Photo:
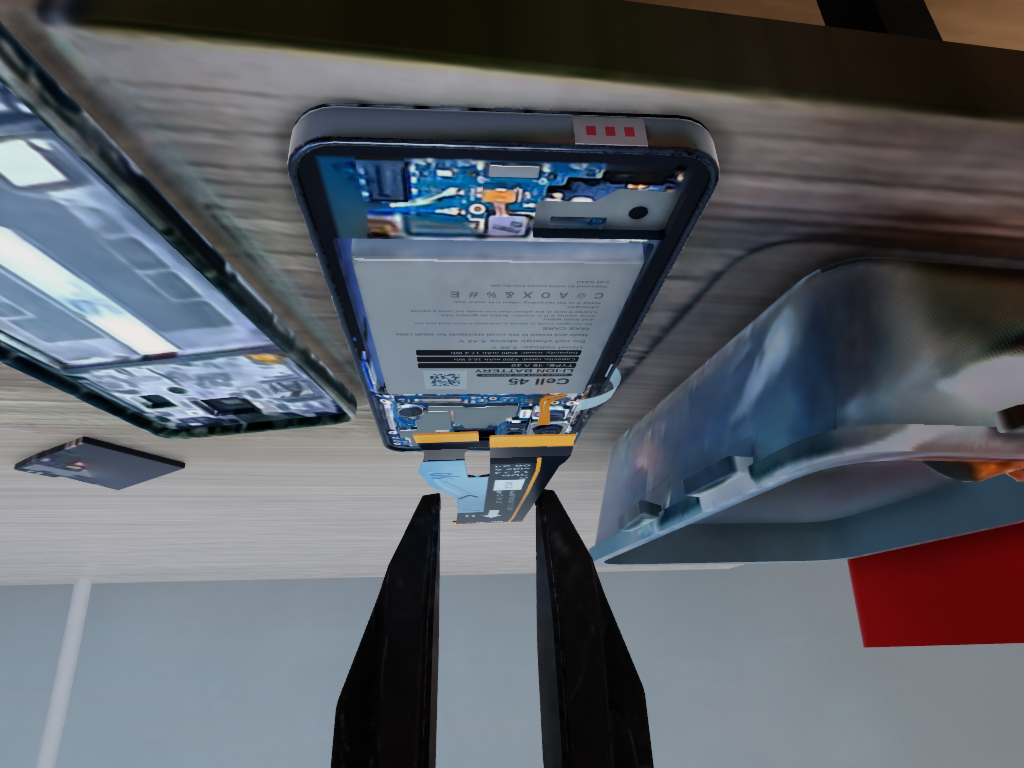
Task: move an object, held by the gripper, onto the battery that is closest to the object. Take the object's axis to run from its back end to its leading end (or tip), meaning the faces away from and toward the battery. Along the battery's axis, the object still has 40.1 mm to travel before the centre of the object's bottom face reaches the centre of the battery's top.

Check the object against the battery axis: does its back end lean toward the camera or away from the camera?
away

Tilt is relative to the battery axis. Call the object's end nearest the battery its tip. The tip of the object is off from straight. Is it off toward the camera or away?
toward

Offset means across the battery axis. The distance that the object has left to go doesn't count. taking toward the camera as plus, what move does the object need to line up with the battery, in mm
-7 mm

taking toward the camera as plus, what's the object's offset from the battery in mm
+7 mm

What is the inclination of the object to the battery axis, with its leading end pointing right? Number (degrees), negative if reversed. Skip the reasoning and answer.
0

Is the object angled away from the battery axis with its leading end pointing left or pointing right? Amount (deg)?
0°
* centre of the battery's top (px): (493, 340)
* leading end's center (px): (495, 490)
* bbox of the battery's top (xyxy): [347, 257, 646, 395]
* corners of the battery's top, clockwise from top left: (347, 257), (646, 259), (586, 393), (388, 395)
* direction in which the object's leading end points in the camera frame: [-0.04, -0.94, 0.35]
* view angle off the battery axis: 62°
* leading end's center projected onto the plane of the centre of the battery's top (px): (491, 327)
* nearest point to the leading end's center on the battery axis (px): (497, 498)
